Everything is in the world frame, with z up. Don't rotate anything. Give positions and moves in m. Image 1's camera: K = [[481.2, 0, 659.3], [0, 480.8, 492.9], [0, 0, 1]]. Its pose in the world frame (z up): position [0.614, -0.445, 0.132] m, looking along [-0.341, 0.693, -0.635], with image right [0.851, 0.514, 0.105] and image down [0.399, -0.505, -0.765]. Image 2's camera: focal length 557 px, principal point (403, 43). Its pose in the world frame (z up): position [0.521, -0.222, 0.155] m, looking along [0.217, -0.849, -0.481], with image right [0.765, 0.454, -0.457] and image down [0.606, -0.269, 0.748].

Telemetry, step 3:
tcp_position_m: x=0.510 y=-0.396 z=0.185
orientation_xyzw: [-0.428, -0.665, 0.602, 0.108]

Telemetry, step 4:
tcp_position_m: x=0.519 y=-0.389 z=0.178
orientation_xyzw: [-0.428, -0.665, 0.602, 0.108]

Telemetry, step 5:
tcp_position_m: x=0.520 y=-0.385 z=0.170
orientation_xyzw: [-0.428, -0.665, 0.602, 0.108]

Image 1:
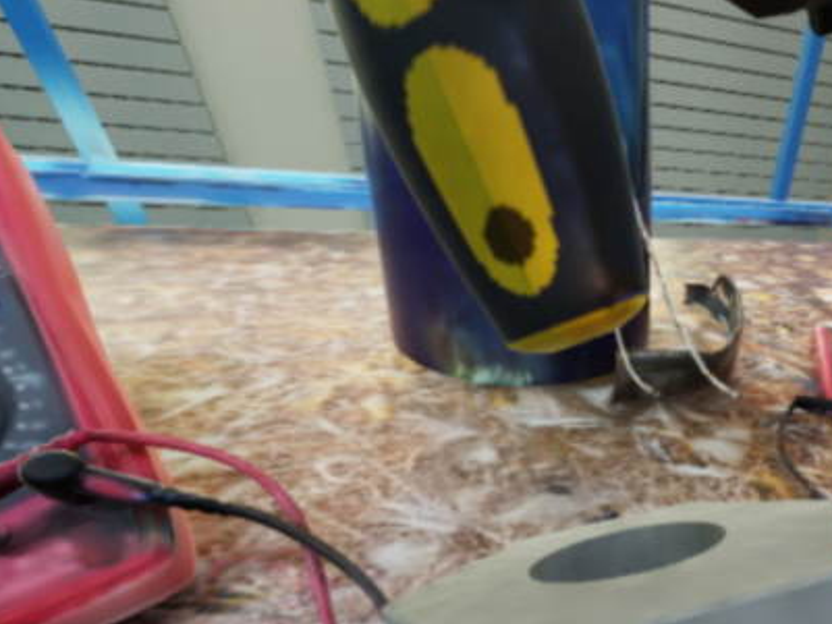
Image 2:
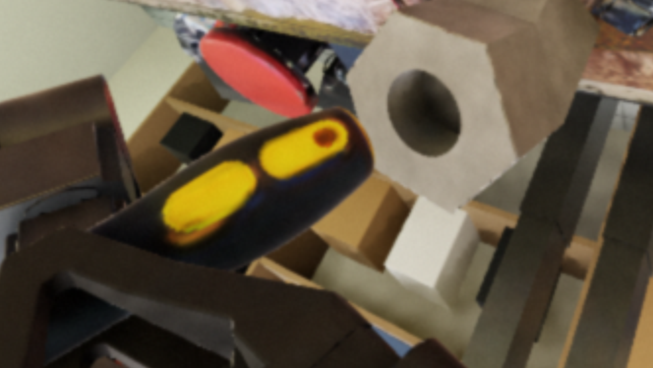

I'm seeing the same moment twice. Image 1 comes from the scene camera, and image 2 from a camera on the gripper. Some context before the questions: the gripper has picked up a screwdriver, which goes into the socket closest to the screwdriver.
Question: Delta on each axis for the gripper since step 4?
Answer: x=0.001 y=0.004 z=-0.008
